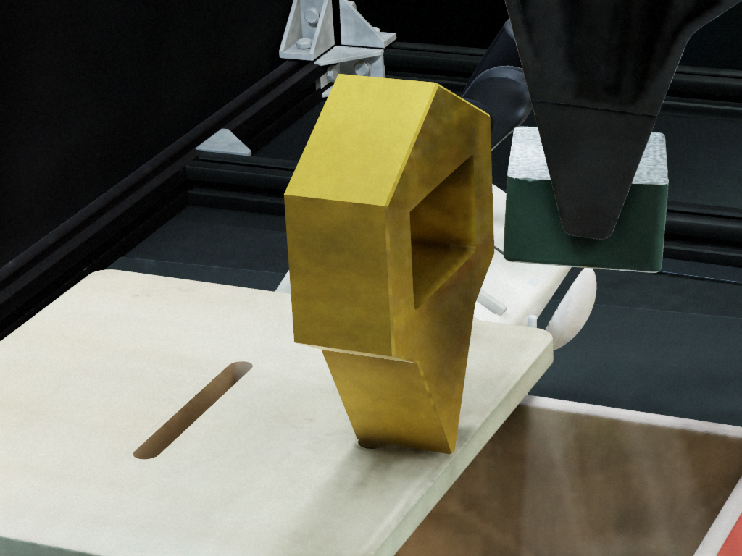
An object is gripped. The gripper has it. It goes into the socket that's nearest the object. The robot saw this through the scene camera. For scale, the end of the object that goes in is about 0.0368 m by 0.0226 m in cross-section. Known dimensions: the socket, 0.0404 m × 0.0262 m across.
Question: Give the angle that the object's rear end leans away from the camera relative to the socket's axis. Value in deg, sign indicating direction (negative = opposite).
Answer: 19

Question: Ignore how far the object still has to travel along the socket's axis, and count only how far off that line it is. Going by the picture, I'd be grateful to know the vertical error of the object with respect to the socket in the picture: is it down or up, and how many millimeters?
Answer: Up, 10.9 mm

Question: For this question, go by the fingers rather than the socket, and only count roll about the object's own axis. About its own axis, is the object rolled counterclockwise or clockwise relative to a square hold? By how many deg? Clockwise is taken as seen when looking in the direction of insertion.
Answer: 6° counterclockwise

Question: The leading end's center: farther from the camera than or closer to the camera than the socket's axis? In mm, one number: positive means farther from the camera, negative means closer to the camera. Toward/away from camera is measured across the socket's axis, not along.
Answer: -2.4

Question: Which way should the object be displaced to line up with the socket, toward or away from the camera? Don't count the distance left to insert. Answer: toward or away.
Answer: away

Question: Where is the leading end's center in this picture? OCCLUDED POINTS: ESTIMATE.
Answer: (507,193)

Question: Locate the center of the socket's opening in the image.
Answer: (444,231)

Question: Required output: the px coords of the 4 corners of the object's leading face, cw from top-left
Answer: (512,126), (508,208), (502,263), (506,176)

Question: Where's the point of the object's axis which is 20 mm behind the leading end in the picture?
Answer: (591,197)

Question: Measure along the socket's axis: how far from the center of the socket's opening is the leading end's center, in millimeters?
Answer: 15.9 mm

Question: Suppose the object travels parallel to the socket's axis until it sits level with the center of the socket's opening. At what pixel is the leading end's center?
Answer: (445,186)

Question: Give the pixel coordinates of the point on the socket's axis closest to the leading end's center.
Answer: (505,238)
